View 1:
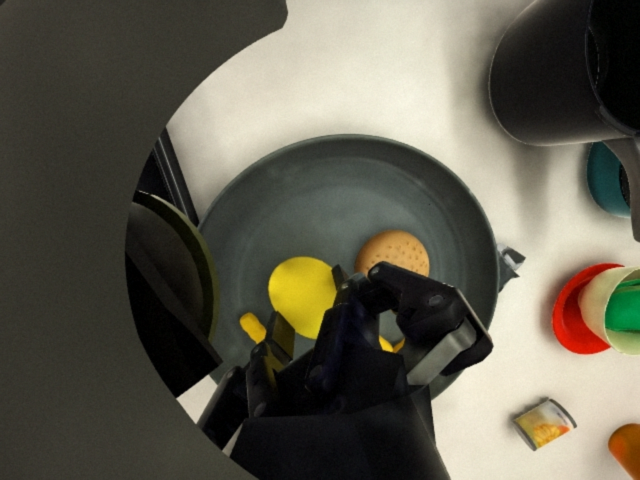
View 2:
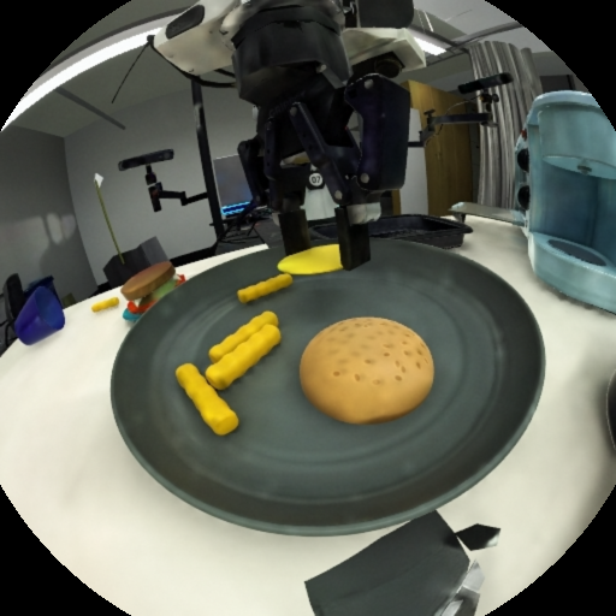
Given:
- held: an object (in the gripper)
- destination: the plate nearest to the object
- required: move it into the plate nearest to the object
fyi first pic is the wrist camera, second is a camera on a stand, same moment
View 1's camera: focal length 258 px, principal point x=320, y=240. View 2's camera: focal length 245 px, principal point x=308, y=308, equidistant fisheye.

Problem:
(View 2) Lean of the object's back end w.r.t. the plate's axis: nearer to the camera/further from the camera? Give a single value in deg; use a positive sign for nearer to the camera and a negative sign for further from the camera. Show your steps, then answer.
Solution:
If it were straight, the object would be seen about 73° from end-on
It's seen about 74° from end-on
Its back end leans 74 - 73 = 1° further from the camera, so its leading end points nearer to the camera
=> -1

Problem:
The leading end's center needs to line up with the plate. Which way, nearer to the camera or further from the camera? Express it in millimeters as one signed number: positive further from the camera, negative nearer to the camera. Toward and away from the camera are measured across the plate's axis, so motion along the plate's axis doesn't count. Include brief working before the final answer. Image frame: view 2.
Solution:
View 2: leading end at x=325, y=258, plate at x=317, y=287
View 1: leading end at x=311, y=298, plate at x=348, y=304
Let g be the gap along the axis, d the offset away from view 2's camera, and s the offset to the right in view 2
s ≈ 7.4 mm
In view 2 it looks 19.2 mm out along the axis: 0.91 g + 0.4 d - 0.01 s = 19.2
In view 1 it looks -23.1 mm across the axis (right is positive): -0.89 d + 0.45 s = -23.1
Solving: g = 8.1 mm, d = 29.7 mm
=> -29.7

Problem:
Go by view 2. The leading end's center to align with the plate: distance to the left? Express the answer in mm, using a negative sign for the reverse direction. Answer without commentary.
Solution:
7.4
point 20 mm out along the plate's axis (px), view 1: x=353, y=317
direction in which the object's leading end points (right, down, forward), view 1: [-0.06, -0.21, 0.97]
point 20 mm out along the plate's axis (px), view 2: x=313, y=255
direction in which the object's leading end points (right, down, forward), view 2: [0.12, 0.88, 0.45]
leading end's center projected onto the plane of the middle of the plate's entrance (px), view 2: x=326, y=268
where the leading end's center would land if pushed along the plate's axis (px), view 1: x=311, y=293
